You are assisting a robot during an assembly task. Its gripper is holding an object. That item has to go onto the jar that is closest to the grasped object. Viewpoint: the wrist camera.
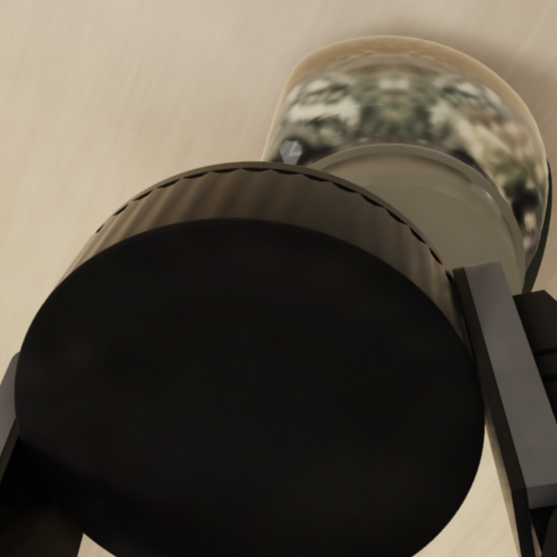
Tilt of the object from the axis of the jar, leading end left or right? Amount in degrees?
0°
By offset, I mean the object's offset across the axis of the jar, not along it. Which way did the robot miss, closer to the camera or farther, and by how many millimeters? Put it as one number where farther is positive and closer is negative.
-13.3 mm
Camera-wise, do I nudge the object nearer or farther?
farther
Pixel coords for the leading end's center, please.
x=263, y=349
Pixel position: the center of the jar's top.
x=387, y=305
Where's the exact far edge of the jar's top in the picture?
x=381, y=411
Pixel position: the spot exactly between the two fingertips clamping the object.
x=265, y=352
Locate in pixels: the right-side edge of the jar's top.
x=521, y=310
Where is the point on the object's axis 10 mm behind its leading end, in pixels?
x=255, y=389
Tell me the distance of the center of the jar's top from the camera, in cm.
15.3 cm
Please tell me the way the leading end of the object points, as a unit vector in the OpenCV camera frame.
[0.06, -0.39, 0.92]
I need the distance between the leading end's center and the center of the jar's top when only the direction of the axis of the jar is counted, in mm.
36.7
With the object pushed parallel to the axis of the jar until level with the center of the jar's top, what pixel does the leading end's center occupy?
x=282, y=245
